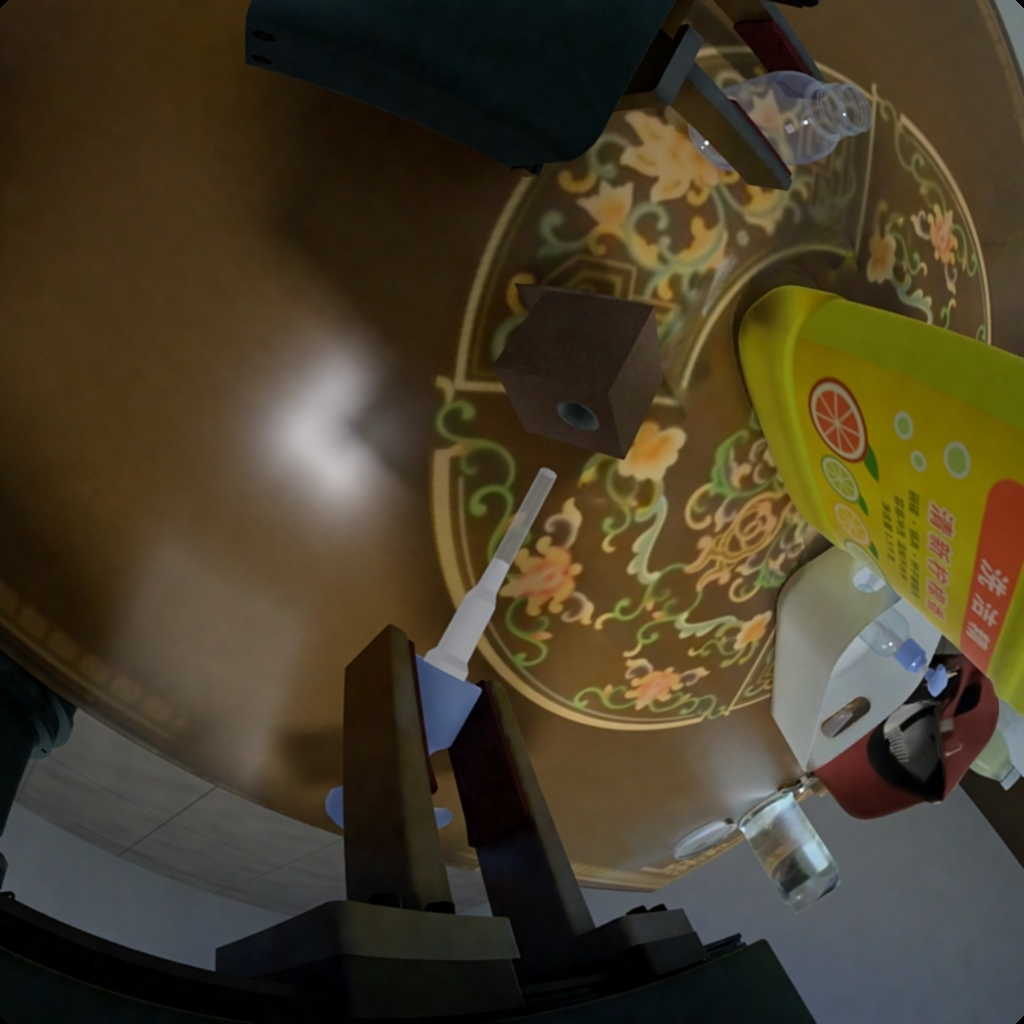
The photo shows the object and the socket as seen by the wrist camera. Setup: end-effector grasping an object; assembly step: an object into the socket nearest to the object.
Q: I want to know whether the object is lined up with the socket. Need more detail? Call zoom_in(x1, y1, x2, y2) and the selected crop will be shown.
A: zoom_in(470, 350, 680, 560)
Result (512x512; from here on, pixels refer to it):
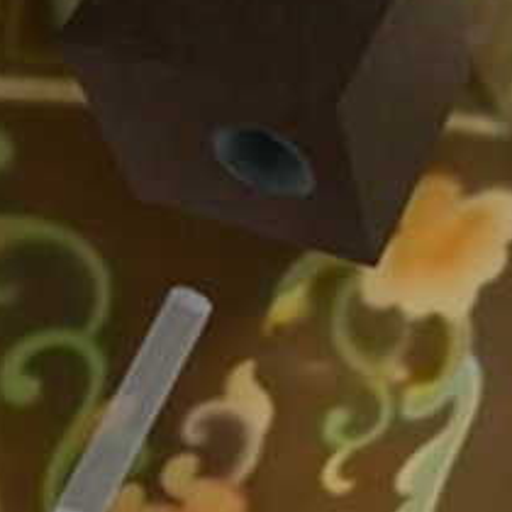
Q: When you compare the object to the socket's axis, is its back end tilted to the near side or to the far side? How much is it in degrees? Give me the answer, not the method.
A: 2.2° to the near side
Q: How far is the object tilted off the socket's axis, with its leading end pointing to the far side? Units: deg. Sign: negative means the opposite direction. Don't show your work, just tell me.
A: 2.2
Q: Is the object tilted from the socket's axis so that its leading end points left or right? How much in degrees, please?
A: 1.3° left
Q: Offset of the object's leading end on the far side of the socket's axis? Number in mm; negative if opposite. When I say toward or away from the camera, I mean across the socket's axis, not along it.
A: 9.2
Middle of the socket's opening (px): (261, 160)
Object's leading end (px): (191, 299)
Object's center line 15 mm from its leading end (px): (129, 416)
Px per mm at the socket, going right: 9.5
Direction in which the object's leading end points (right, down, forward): [0.45, -0.84, 0.31]
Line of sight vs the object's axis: 66.1°
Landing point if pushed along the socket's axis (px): (247, 198)
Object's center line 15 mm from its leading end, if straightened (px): (126, 416)
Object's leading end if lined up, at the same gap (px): (202, 267)
